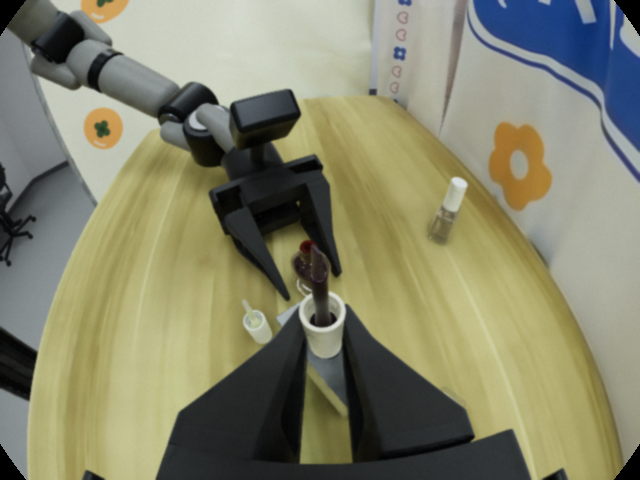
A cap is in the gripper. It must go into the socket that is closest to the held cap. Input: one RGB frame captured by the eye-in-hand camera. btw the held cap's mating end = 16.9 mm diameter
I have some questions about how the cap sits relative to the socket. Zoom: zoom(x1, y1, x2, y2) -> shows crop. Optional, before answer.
zoom(250, 270, 380, 400)
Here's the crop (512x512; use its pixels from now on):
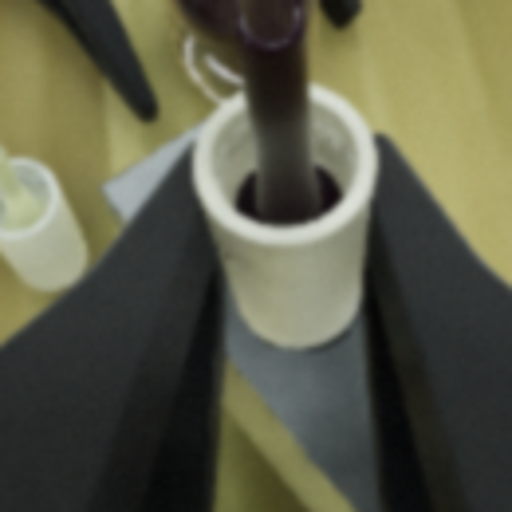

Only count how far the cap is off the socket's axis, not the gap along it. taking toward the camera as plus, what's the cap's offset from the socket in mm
+1.9 mm

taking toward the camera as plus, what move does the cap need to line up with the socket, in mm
-1.9 mm

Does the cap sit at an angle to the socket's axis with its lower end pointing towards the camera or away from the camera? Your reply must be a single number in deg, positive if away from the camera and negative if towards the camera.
+1.5

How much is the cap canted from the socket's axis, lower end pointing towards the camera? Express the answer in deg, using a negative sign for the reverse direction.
-1.5

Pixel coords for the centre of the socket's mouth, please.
[301, 291]

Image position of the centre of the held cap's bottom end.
[298, 290]

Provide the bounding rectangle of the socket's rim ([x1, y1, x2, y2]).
[236, 232, 367, 352]

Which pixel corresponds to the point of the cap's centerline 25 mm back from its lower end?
[290, 220]

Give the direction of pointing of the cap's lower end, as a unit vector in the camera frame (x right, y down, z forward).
[0.05, 0.64, 0.76]

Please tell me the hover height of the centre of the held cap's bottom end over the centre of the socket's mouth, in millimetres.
6.0

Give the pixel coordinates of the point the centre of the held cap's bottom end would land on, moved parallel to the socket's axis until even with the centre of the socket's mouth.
[298, 304]

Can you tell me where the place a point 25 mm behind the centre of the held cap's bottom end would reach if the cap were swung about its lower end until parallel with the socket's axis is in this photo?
[295, 214]

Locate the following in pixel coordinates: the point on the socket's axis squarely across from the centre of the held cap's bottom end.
[301, 276]
